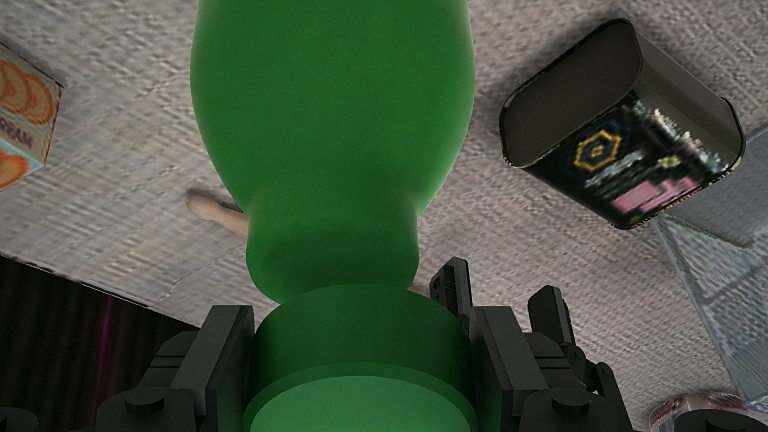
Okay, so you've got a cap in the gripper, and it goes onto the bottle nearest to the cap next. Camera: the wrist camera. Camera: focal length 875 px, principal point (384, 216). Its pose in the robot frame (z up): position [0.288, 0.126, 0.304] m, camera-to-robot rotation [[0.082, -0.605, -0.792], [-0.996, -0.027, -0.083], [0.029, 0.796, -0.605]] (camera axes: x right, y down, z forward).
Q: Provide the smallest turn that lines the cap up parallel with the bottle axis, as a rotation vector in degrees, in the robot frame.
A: [2, -9, 0]
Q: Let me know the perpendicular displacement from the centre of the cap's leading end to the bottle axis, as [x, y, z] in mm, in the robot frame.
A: [-0.2, 5.4, 0.0]
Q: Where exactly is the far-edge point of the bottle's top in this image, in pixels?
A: (334, 315)
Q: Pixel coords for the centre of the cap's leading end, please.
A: (361, 356)
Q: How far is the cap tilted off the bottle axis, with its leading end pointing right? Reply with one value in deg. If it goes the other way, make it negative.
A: 1.7
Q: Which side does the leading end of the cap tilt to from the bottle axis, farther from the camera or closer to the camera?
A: farther
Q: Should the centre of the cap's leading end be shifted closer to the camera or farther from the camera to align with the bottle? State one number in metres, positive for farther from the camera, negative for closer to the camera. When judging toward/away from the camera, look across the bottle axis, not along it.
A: -0.0001
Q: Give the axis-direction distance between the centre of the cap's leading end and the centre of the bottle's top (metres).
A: 0.0185 m
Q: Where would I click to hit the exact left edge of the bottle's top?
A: (247, 272)
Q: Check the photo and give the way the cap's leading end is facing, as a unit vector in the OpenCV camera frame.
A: [0.00, -0.70, 0.72]
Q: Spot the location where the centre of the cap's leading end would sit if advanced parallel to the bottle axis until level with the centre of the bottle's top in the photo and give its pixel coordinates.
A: (360, 271)
